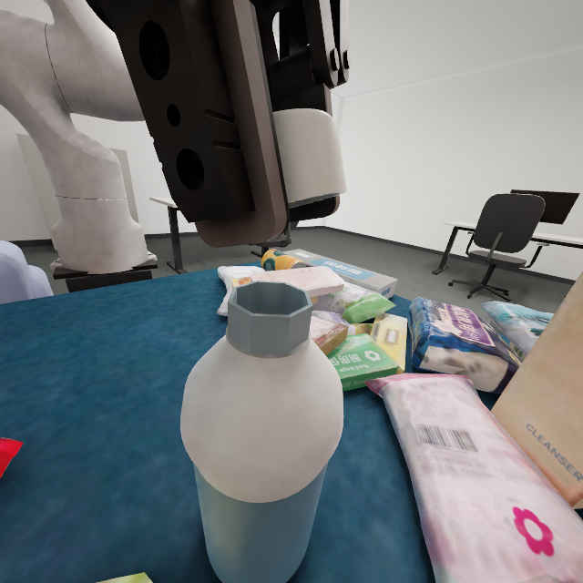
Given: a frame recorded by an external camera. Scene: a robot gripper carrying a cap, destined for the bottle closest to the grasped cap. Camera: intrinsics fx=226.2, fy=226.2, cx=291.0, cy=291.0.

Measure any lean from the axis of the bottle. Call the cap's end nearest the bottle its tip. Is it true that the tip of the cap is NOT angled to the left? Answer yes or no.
yes
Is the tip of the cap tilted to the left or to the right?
The tip is tilted to the right.
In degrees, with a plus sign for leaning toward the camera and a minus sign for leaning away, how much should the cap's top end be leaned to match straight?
+6.8°
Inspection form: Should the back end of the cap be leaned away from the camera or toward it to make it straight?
The back end should be leaned 6.8° toward the camera.
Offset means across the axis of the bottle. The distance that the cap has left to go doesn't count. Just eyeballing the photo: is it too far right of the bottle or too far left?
It's too far right.
